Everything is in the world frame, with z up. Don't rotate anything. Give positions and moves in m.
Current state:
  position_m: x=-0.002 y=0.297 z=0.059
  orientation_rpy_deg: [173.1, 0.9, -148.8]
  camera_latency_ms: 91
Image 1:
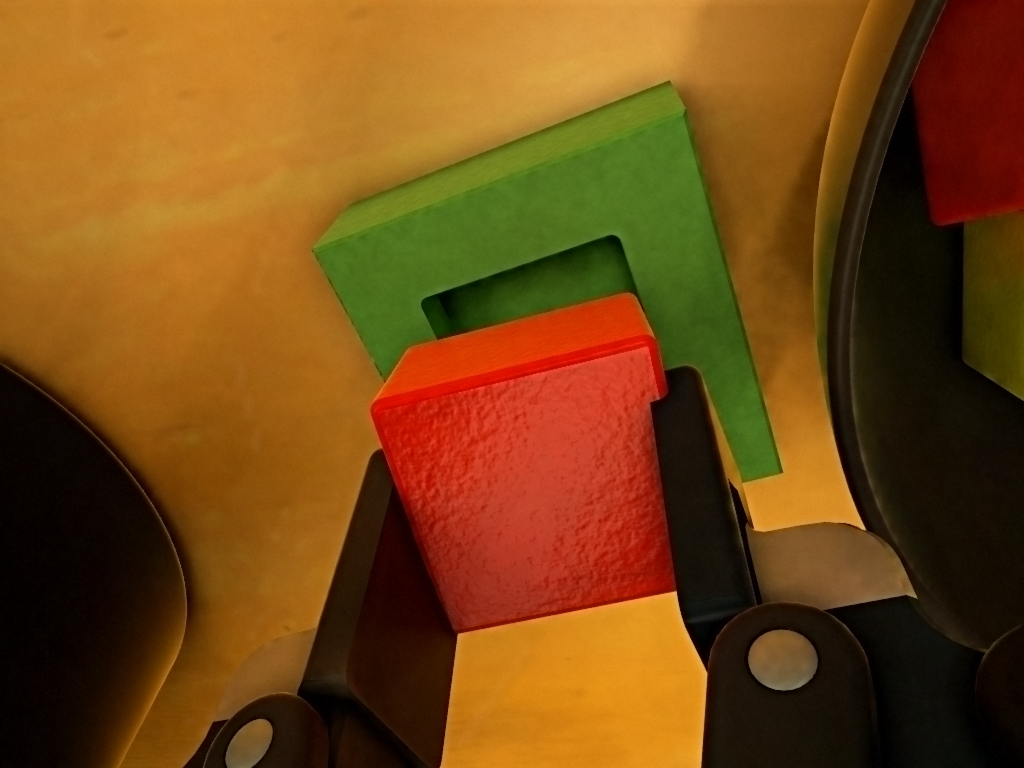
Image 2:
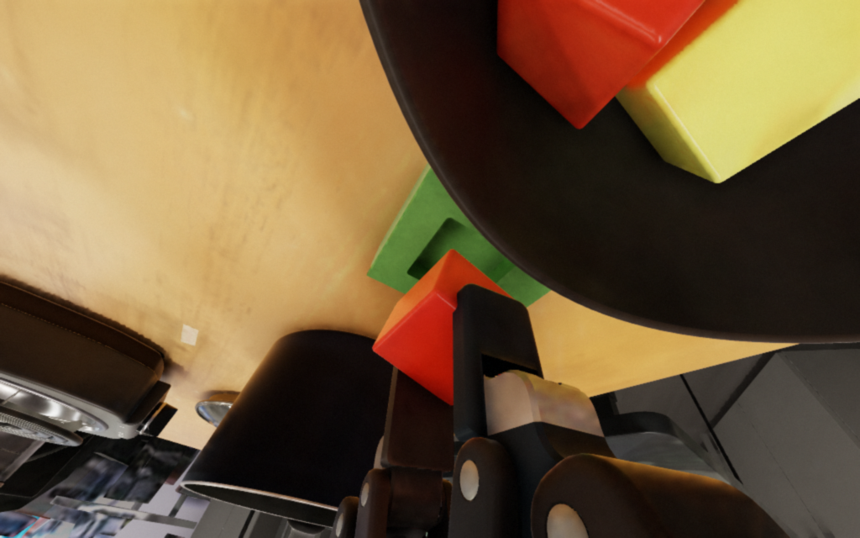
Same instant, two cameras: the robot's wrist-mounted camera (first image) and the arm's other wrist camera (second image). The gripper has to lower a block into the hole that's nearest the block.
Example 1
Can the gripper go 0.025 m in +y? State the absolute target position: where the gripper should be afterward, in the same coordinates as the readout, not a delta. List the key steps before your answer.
Now at x=-0.002 y=0.297 z=0.059
Move by x=0.000 y=0.025 z=0.000
x: -0.002 + 0.000 = -0.002
y: 0.297 + 0.025 = 0.322
z: 0.059 + 0.000 = 0.059
Answer: x=-0.002 y=0.322 z=0.059
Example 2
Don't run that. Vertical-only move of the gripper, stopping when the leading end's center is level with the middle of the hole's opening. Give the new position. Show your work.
Now at x=-0.002 y=0.297 z=0.059
Move by x=0.000 y=0.000 z=-0.022
x: -0.002 + 0.000 = -0.002
y: 0.297 + 0.000 = 0.297
z: 0.059 - 0.022 = 0.037
Answer: x=-0.002 y=0.297 z=0.037
